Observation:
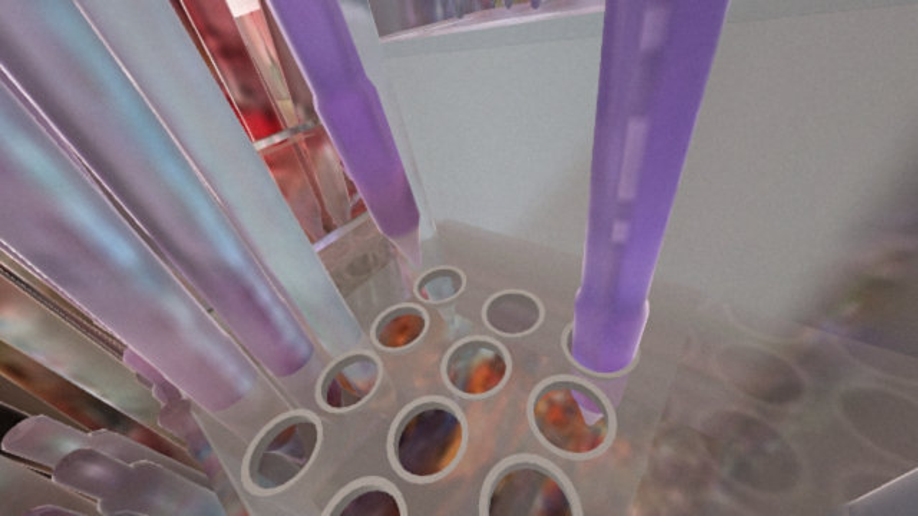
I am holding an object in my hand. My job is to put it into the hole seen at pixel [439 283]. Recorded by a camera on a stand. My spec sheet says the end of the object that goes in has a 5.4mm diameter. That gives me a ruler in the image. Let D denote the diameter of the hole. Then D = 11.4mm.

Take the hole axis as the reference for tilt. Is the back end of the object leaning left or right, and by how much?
Left, 4.1°

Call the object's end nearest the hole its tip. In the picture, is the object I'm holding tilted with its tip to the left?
No

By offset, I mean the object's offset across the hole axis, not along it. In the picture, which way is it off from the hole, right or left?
left

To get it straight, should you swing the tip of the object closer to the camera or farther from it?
closer

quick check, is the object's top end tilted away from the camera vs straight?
no

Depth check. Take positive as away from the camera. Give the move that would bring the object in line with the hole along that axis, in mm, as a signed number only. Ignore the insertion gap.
-7.6
